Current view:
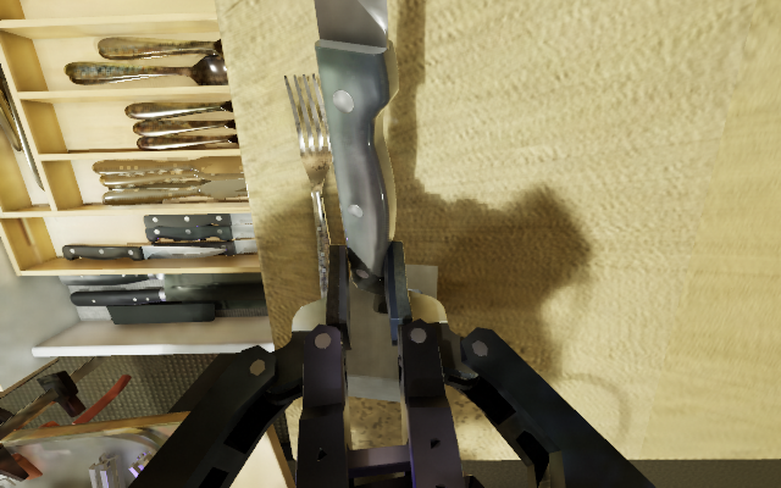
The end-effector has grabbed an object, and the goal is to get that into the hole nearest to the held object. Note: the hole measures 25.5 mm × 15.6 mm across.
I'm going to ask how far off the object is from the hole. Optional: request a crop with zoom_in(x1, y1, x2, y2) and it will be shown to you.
zoom_in(280, 140, 500, 360)
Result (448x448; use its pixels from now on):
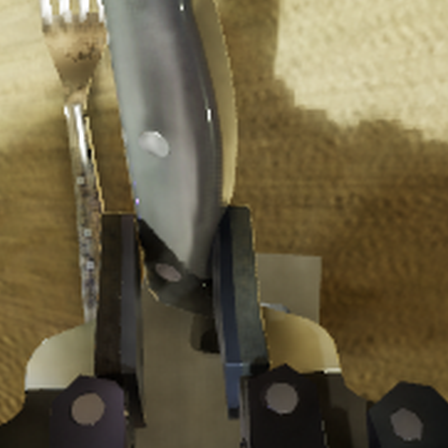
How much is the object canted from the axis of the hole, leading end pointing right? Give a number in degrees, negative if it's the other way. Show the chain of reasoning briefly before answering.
Leading end at (194, 297)
50 mm back along its center line: (184, 149)
If it were straight, that would be at (164, 154)
The difference has a component of 20.8 px right
At about 5.43 px/mm, that's 20.8 / 5.43 = 3.8 mm
Its back end leans asin(3.8 / 50) = 4° that way, so its leading end points left
Answer: -4
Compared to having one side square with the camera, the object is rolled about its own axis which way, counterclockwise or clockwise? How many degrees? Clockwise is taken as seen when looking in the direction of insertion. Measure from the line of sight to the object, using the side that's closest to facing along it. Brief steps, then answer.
Across its leading end, its midline runs from (167, 288) to (222, 305)
Square to the camera, that would run from (165, 299) to (223, 294)
So it's rolled about 25° clockwise
Answer: 25° clockwise
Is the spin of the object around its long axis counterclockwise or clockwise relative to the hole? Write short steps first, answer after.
Across its leading end, its midline runs from (167, 288) to (222, 305)
Matched to the hole, that would run from (166, 294) to (223, 300)
So it's rolled about 12° clockwise
Answer: clockwise
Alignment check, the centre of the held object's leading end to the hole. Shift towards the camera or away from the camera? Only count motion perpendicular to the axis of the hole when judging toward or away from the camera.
towards
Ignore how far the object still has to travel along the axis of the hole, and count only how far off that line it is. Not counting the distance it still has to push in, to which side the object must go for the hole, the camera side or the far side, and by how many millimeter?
To the camera side, 3.5 mm.
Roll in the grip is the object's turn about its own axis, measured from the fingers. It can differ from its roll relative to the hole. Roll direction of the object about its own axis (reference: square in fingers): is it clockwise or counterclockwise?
clockwise
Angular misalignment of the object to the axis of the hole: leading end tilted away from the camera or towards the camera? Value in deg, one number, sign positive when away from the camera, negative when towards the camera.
0
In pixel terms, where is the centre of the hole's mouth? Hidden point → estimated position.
(240, 327)
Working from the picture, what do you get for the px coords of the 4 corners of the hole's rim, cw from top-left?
(196, 298), (292, 304), (288, 359), (187, 351)
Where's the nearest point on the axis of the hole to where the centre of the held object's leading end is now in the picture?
(237, 302)
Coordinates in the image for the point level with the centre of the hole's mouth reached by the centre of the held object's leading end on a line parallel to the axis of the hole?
(200, 322)
